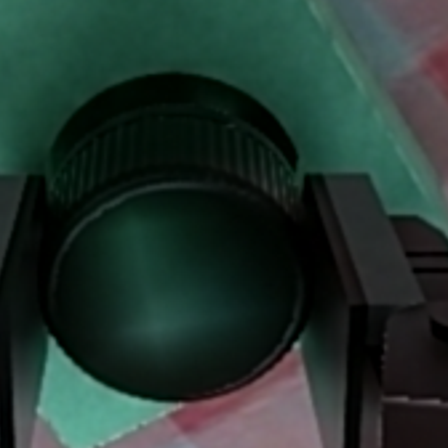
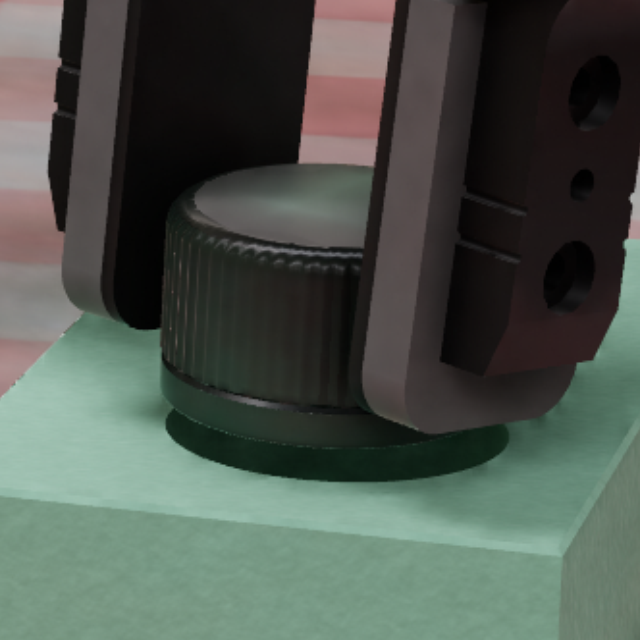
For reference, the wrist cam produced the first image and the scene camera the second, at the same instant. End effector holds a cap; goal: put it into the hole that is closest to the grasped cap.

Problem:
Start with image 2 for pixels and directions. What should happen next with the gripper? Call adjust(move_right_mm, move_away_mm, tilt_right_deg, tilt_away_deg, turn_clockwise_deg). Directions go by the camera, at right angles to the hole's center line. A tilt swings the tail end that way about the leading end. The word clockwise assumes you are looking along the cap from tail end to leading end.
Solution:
adjust(1.0, 1.4, 0, 1, 0)
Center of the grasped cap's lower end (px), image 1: (174, 219)
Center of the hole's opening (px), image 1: (172, 193)
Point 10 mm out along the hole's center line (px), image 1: (171, 232)
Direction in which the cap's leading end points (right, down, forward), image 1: [0.05, -0.45, 0.89]
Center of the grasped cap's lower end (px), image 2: (328, 394)
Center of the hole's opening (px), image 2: (337, 429)
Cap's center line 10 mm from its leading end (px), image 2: (333, 286)
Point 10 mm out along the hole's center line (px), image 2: (341, 321)
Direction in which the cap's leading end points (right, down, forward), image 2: [-0.05, 0.94, 0.33]
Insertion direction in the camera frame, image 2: [-0.05, 0.95, 0.31]
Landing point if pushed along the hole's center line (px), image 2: (326, 433)
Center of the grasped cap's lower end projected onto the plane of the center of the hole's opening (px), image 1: (174, 206)

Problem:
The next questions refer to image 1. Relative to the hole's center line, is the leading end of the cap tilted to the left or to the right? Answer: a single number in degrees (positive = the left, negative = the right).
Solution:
1

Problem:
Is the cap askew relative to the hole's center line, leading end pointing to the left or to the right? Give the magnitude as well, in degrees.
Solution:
1° left
